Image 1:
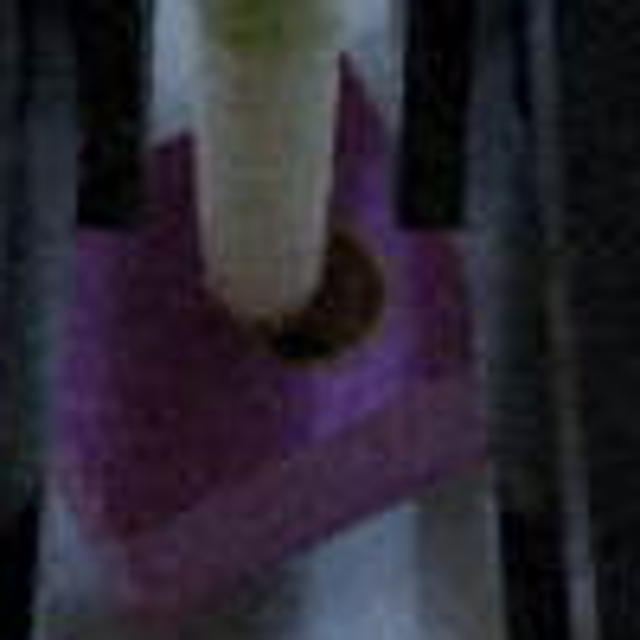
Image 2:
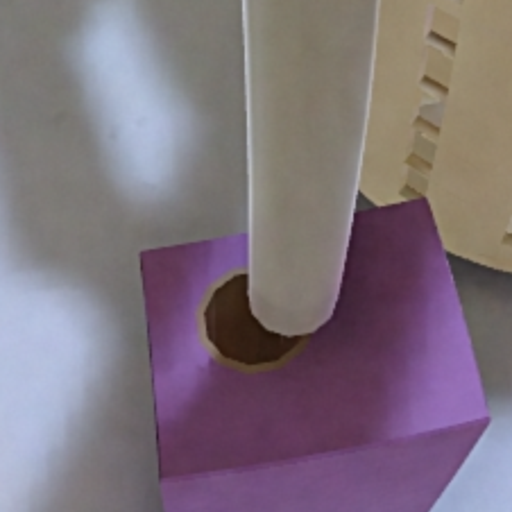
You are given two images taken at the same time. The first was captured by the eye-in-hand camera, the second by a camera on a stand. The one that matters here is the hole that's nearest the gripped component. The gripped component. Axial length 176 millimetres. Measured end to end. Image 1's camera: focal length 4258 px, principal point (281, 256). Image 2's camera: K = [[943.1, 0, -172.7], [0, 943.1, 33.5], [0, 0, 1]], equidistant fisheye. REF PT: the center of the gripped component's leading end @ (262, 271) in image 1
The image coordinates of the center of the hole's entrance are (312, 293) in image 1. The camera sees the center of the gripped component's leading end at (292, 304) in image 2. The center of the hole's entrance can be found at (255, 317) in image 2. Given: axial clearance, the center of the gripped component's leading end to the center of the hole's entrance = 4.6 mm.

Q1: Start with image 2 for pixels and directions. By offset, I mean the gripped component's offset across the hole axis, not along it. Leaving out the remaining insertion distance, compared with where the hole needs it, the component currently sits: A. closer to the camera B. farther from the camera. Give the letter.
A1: A
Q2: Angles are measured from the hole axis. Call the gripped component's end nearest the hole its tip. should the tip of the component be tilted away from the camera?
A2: yes
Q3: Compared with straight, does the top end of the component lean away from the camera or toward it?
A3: away
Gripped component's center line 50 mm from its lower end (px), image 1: (265, 60)
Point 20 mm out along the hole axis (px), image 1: (317, 212)
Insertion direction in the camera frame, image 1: [-0.01, 0.25, 0.97]
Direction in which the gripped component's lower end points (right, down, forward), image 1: [-0.01, 0.22, 0.98]
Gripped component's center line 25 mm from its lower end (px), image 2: (308, 101)
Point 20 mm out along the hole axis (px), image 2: (258, 185)
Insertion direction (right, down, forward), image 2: [0.35, 0.69, 0.64]
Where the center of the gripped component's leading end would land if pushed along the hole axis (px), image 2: (289, 329)
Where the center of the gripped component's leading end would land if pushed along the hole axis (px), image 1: (262, 288)
